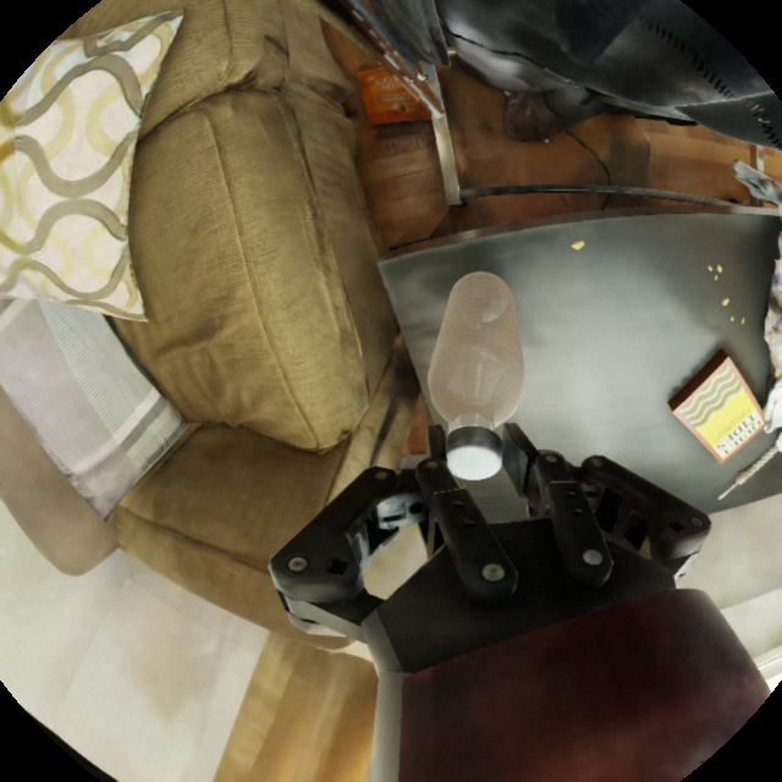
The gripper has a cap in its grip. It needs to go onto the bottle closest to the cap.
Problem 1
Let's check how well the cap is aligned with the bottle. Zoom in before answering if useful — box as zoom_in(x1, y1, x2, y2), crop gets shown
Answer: zoom_in(390, 400, 520, 530)
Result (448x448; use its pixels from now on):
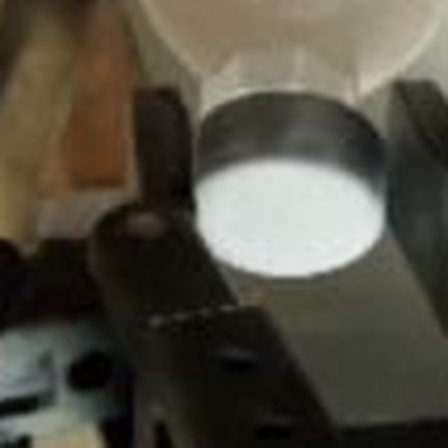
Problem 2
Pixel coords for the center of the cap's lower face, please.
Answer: (287, 154)
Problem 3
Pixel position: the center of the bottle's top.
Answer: (276, 143)
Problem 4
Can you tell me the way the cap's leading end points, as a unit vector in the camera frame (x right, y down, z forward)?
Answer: [0.24, -0.67, 0.71]
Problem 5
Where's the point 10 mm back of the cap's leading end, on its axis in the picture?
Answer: (282, 207)
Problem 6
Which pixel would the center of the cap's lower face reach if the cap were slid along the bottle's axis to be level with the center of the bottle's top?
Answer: (288, 143)
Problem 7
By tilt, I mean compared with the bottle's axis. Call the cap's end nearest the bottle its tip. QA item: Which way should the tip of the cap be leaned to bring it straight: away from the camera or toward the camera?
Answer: The tip should be leaned 5° away from the camera.
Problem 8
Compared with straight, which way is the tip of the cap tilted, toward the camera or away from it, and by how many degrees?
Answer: Toward the camera, 5°
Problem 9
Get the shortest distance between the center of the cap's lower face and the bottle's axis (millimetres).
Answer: 1.9
